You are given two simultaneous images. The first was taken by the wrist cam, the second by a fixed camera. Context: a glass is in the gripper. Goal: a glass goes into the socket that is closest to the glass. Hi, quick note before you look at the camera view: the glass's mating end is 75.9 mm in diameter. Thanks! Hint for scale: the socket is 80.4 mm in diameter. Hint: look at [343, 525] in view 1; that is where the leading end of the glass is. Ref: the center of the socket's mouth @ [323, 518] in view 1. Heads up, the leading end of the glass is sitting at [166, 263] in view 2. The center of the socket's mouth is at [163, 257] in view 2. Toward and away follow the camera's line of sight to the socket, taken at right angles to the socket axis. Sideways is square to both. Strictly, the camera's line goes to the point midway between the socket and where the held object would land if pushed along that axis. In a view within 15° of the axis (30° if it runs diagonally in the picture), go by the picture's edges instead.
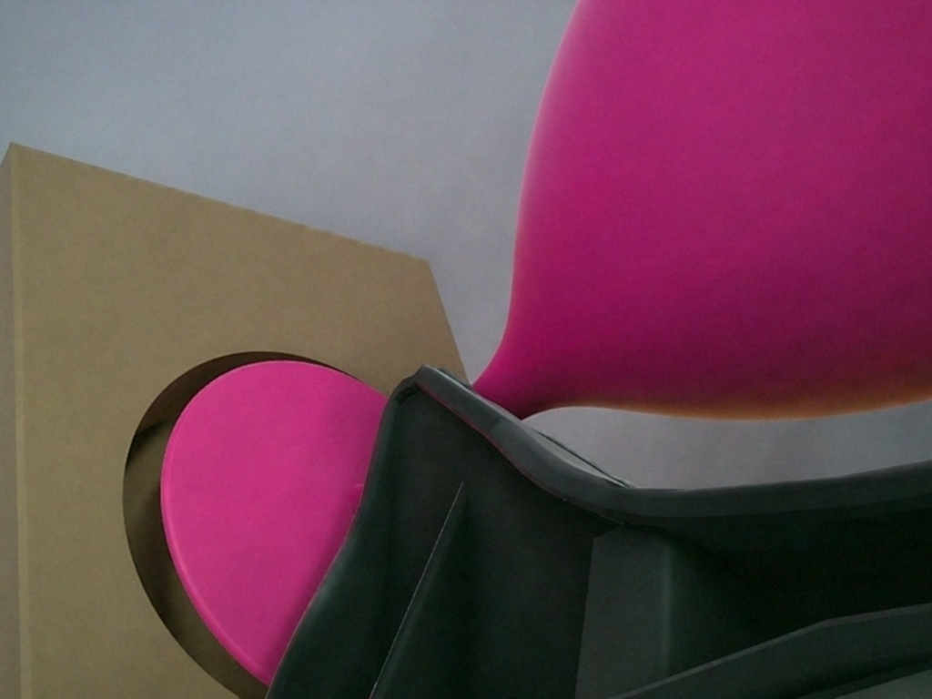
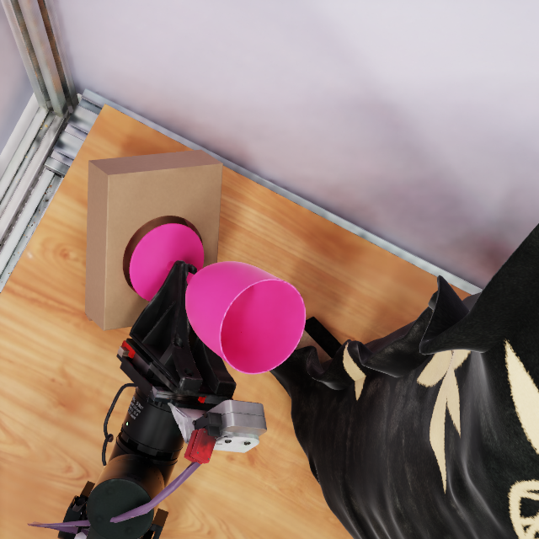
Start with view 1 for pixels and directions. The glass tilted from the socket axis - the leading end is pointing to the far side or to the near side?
near side
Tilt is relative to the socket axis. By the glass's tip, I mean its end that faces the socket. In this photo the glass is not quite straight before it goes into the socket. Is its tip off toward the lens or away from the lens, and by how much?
Toward the lens, 3°
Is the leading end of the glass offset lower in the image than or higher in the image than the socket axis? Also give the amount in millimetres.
4 mm lower
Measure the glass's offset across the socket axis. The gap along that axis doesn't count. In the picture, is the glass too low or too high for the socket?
It's too low in the picture.
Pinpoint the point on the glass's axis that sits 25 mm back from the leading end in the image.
[421, 461]
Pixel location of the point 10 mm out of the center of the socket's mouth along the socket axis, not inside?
[350, 495]
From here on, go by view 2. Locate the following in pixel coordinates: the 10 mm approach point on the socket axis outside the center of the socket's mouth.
[168, 261]
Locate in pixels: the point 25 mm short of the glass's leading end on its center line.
[179, 271]
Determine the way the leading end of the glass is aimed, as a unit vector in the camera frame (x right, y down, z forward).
[-0.53, -0.31, 0.79]
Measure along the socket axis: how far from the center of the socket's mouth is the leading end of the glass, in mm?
4 mm
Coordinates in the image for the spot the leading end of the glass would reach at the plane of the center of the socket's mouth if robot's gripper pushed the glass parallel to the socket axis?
[164, 261]
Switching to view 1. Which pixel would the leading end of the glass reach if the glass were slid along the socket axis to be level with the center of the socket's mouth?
[331, 535]
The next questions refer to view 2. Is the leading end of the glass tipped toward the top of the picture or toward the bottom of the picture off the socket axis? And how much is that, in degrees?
3 degrees down
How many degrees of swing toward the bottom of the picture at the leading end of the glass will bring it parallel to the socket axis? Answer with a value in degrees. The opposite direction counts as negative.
-3
